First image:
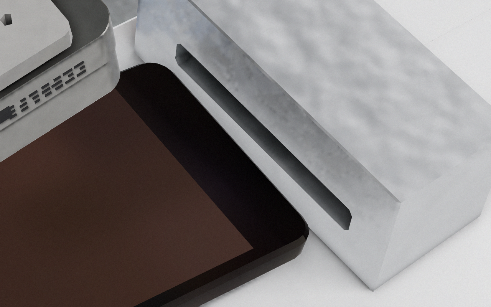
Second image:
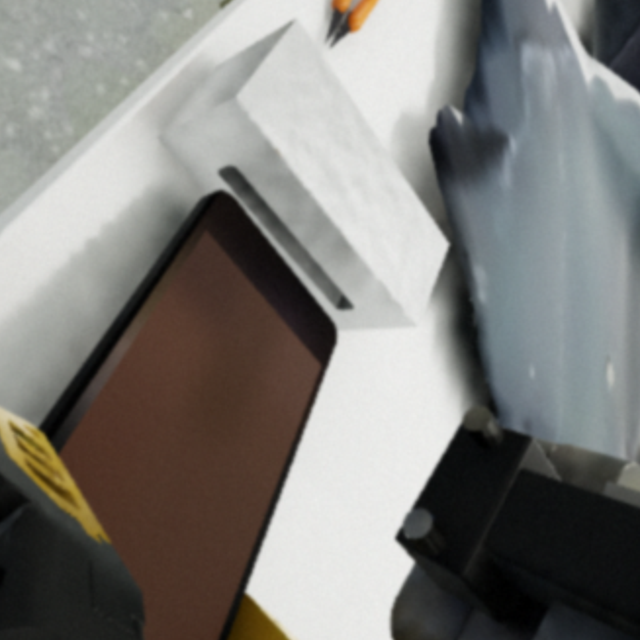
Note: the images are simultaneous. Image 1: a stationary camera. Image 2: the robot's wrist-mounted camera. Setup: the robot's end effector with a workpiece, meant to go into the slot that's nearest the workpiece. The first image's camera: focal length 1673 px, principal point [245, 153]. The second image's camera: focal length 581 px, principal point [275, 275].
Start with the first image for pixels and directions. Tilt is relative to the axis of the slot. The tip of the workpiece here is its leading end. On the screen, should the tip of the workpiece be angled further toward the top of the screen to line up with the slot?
Yes
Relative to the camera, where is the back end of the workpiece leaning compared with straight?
Toward the camera
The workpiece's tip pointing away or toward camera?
away
